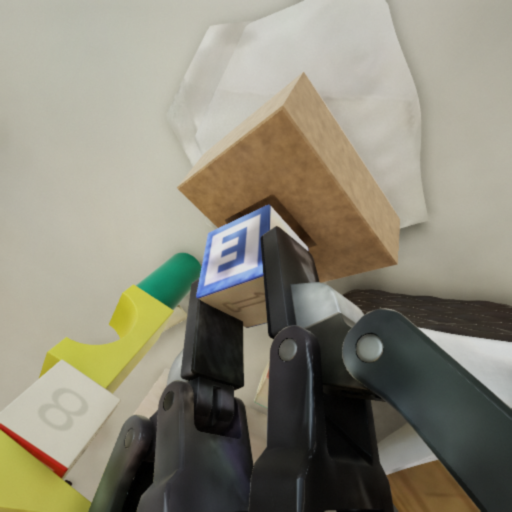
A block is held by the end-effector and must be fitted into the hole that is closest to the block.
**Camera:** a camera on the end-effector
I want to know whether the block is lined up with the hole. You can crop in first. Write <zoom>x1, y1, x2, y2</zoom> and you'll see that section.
<zoom>140, 100, 390, 350</zoom>
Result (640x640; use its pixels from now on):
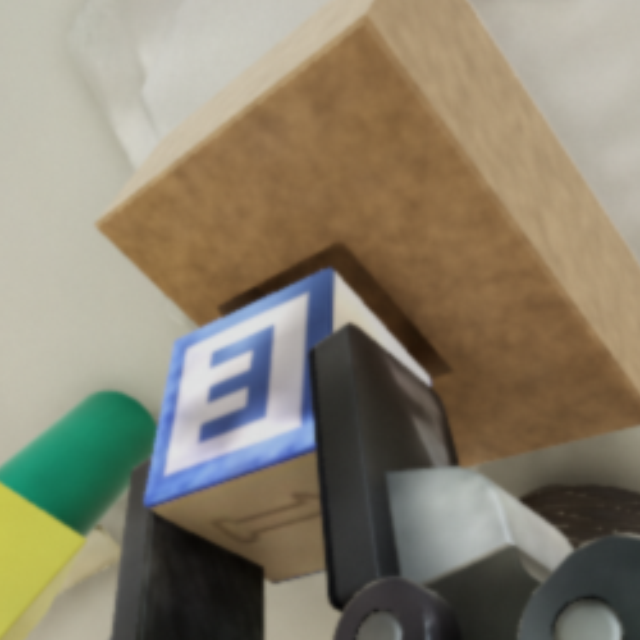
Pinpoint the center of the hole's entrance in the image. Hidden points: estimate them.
[331, 338]
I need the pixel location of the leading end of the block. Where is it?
[304, 358]
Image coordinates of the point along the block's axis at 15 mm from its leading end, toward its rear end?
[300, 435]
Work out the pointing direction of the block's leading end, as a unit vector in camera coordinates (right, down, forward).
[0.05, -0.80, 0.60]
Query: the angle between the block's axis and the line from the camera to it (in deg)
50
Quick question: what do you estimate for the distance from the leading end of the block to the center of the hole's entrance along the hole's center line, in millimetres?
12.6
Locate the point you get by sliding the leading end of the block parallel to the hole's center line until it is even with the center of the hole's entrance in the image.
[327, 307]
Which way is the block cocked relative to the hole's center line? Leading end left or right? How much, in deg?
16 degrees left
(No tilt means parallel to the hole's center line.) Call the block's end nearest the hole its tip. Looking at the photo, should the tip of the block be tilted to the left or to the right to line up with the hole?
To the right.
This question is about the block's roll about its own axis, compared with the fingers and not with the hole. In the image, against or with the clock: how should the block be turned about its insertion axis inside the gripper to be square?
against the clock
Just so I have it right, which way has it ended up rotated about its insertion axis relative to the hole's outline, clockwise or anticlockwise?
Clockwise
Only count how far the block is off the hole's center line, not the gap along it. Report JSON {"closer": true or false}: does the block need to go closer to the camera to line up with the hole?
{"closer": false}
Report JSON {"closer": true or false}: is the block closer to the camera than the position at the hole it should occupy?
{"closer": true}
